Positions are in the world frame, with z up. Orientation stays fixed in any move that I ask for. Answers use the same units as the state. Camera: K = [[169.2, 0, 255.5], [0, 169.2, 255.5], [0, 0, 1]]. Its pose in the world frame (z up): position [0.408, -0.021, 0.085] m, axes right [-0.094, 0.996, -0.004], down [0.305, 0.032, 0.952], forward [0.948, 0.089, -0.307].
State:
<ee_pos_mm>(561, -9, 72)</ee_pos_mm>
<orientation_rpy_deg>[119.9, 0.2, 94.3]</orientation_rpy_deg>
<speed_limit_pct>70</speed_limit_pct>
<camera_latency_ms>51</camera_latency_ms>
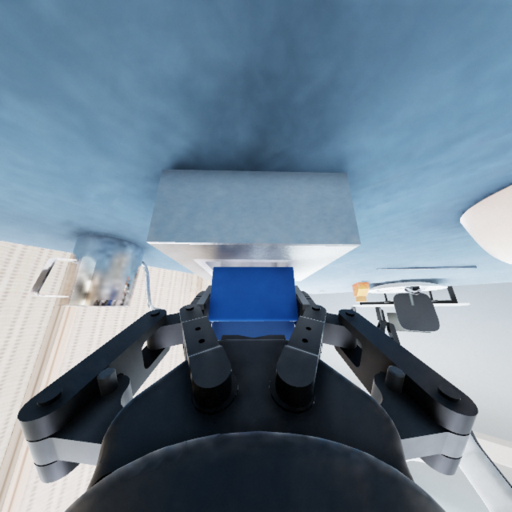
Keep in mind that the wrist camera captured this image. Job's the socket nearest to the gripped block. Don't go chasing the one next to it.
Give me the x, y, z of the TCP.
(561, -9, 72)

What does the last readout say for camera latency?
51 ms

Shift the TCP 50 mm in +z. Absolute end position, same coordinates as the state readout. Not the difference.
(561, -9, 122)
